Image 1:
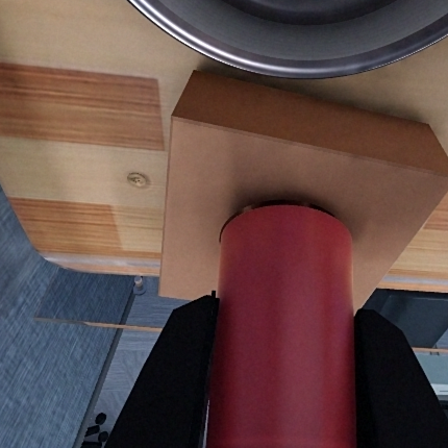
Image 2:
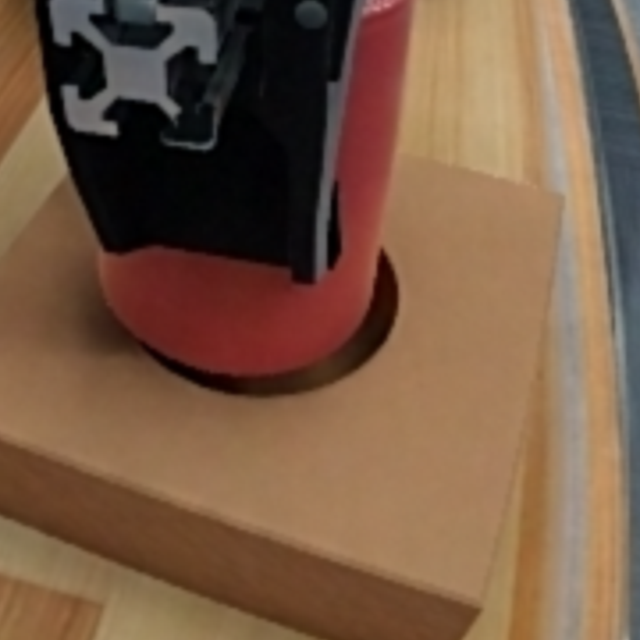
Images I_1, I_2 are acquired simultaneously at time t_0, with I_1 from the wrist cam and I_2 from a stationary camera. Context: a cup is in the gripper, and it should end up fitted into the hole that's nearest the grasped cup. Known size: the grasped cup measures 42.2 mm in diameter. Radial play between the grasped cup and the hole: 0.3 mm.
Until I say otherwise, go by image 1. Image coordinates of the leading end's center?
[286, 244]

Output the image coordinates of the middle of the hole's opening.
[283, 244]

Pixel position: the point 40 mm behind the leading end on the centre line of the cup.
[282, 391]

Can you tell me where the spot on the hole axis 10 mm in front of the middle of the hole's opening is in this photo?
[283, 270]

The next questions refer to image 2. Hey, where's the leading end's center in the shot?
[237, 263]

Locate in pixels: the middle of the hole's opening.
[260, 283]

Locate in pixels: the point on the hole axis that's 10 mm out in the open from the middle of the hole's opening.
[261, 236]

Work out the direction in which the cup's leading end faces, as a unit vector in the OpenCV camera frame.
[0.02, 0.63, 0.78]

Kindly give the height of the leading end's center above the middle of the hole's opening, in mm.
3.0 mm

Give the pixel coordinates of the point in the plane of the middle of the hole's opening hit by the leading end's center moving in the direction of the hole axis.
[237, 277]

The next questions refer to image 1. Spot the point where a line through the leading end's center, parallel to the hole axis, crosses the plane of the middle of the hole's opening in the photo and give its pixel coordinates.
[286, 237]

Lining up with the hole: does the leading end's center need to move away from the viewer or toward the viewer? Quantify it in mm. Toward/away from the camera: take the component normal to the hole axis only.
away, 3.8 mm

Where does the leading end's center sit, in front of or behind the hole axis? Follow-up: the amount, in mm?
in front, 3.8 mm

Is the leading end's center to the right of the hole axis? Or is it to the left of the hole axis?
right

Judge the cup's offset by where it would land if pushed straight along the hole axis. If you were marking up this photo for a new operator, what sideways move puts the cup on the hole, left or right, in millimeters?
Left, 1.0 mm

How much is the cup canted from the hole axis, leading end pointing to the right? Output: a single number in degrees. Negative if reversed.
1

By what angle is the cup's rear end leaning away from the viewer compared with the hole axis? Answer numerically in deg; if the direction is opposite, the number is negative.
6

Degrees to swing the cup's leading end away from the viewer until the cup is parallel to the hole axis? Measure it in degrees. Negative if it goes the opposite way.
6
